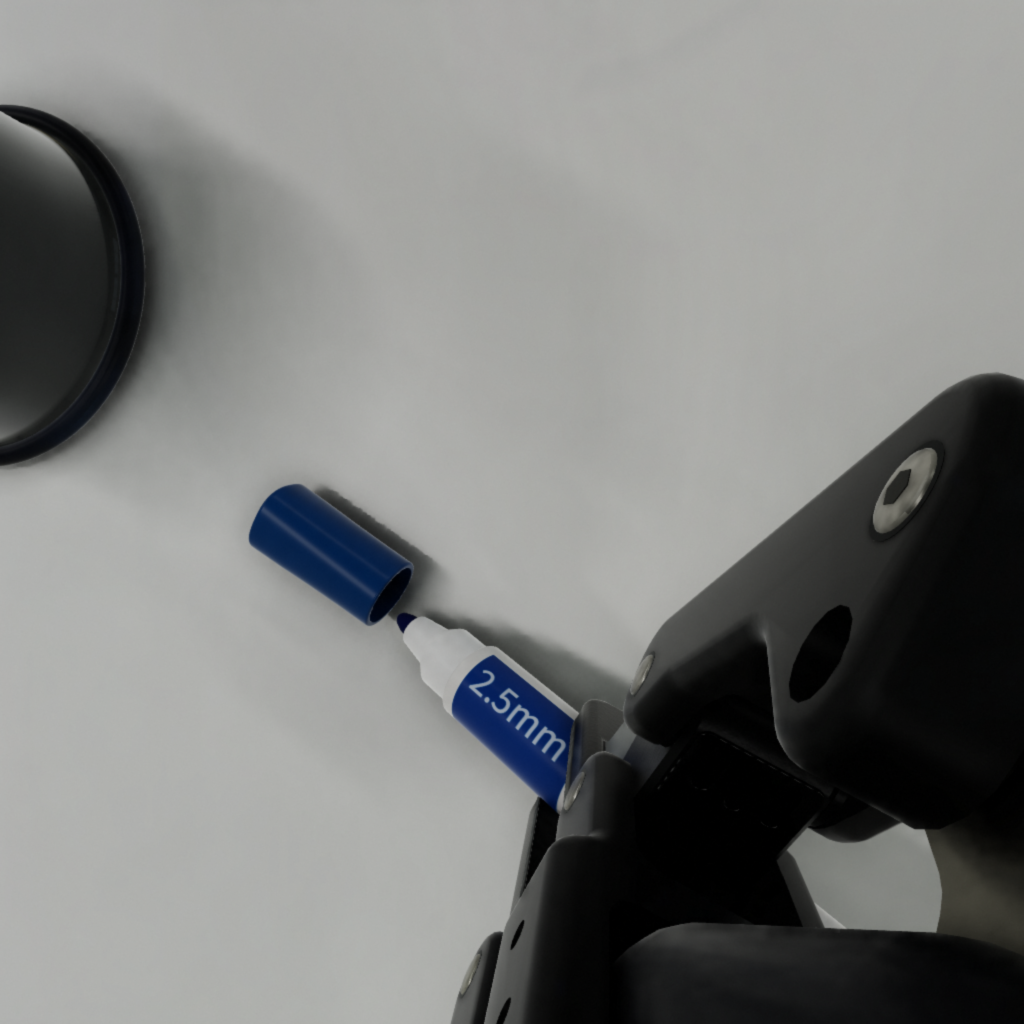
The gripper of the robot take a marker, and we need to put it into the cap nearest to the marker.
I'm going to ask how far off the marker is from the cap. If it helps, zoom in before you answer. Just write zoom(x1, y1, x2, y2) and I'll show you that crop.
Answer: zoom(330, 510, 520, 700)
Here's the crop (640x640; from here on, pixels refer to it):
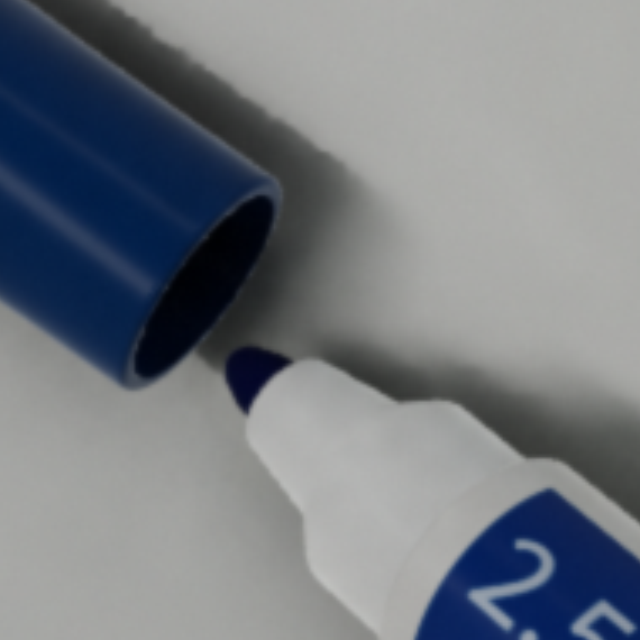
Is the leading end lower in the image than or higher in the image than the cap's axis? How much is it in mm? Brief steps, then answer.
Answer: Leading end at [232, 356], cap at [205, 287]
Gap along the axis ≈ 3.7 mm
Pushed straight in, it lands at [186, 323]
Its miss has a component of 40.6 px down in the image
Scale that way ≈ 16.03 px/mm
Offset = 40.6 / 16.03 = 2.5 mm
Answer: lower, 2.5 mm
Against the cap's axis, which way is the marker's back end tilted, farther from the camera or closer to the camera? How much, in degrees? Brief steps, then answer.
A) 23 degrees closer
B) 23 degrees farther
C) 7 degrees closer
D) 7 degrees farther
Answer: If it were straight, the marker would be seen about 76° from end-on
It's seen about 53° from end-on
Its back end leans 76 - 53 = 23° closer to the camera, so its leading end points farther from the camera
Answer: A
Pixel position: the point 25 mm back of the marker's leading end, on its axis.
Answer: [492, 580]
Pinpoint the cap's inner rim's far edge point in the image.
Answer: [228, 304]
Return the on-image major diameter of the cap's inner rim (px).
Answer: 221 px
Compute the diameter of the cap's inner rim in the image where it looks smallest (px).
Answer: 58 px
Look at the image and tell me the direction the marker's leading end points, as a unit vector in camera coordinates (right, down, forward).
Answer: [-0.69, -0.44, 0.58]
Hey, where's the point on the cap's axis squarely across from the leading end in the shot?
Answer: [251, 319]
